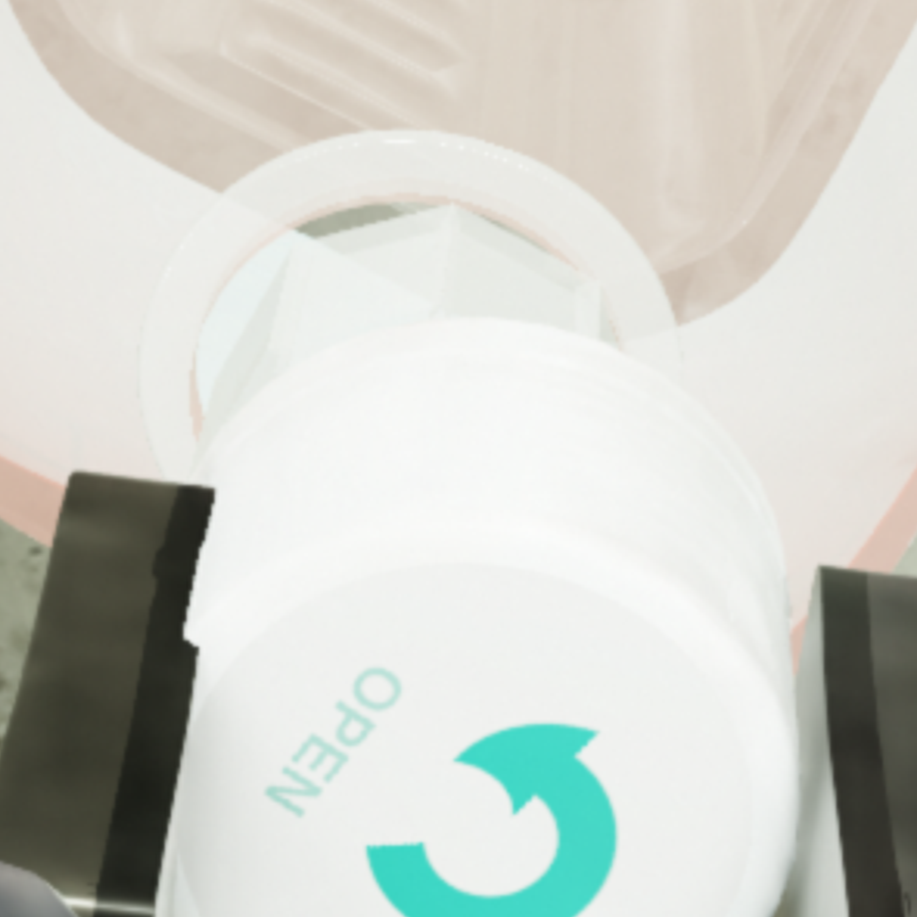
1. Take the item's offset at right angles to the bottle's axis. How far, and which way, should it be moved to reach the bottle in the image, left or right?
3.6 mm left
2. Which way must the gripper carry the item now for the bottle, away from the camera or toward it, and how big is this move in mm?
Away from the camera, 3.9 mm.
